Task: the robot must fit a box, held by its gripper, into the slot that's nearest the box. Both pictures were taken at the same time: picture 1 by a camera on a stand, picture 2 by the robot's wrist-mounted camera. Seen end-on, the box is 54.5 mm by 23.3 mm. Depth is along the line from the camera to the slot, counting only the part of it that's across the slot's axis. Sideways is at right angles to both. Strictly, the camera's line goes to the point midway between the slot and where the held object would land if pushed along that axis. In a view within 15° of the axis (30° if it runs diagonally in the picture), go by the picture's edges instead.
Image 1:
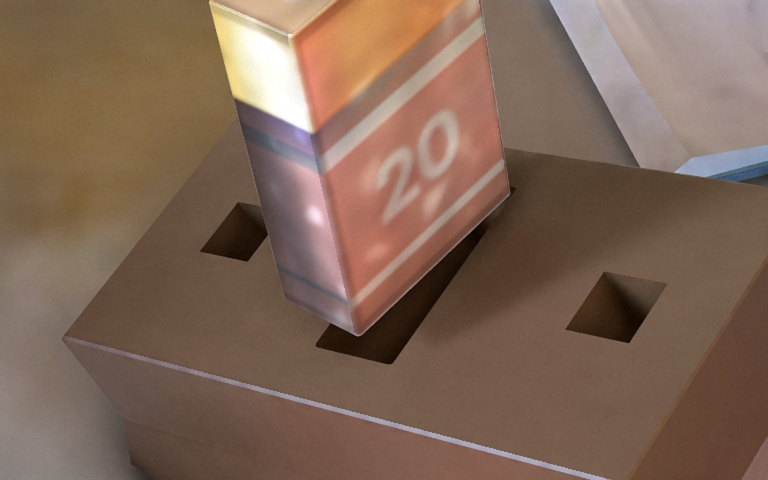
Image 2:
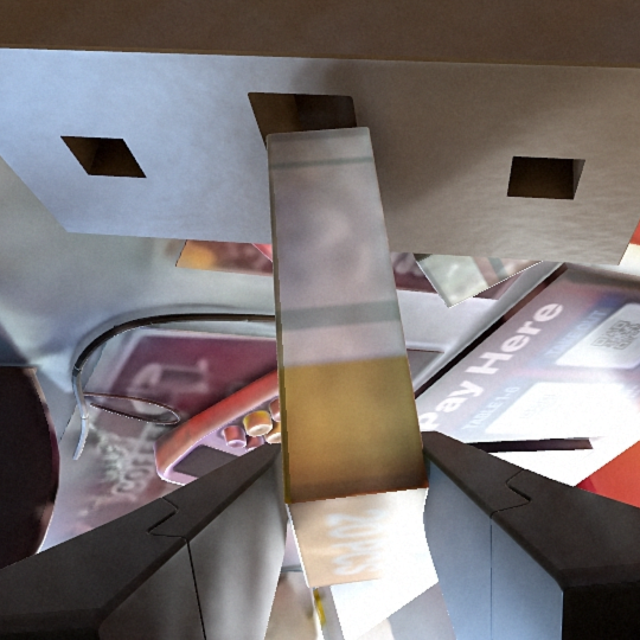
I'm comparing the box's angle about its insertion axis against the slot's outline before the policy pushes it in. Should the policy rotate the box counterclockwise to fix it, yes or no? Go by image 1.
Yes.
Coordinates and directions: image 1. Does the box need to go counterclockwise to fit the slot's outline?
Yes
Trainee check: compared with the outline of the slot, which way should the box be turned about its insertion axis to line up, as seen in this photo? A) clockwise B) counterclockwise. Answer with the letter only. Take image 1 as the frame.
B
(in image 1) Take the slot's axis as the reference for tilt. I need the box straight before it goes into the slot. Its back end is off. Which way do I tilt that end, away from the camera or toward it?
Away from the camera.
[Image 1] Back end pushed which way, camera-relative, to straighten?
Away from the camera.
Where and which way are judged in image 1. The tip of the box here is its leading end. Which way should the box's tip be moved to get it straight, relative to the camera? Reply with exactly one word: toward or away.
toward
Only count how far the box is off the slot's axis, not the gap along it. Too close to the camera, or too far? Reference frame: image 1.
Too close.
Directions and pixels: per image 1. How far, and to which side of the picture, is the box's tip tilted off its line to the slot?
15° to the left
